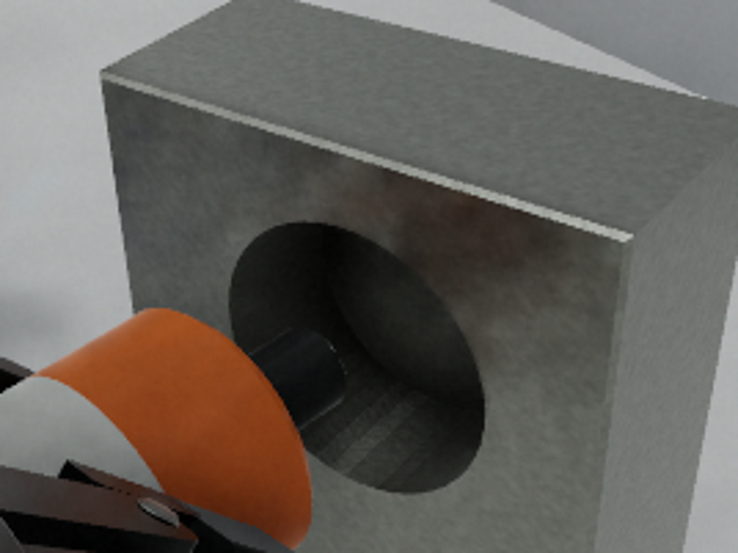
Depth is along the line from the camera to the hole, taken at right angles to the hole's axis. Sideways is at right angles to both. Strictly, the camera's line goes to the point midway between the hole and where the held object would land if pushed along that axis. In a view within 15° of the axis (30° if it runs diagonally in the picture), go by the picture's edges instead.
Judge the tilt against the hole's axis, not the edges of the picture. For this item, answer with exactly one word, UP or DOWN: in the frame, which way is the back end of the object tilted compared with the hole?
UP
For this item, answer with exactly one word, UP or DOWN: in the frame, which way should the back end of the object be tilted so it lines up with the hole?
DOWN
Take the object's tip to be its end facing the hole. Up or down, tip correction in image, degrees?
Up 5°
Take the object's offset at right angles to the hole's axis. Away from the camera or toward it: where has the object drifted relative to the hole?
Toward it
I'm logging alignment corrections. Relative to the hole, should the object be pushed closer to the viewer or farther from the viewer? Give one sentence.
It should be pushed farther from the viewer.
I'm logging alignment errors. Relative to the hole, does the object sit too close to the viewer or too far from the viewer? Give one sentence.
It sits too close to the viewer.
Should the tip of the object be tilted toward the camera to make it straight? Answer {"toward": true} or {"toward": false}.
{"toward": false}
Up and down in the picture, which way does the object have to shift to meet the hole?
Down
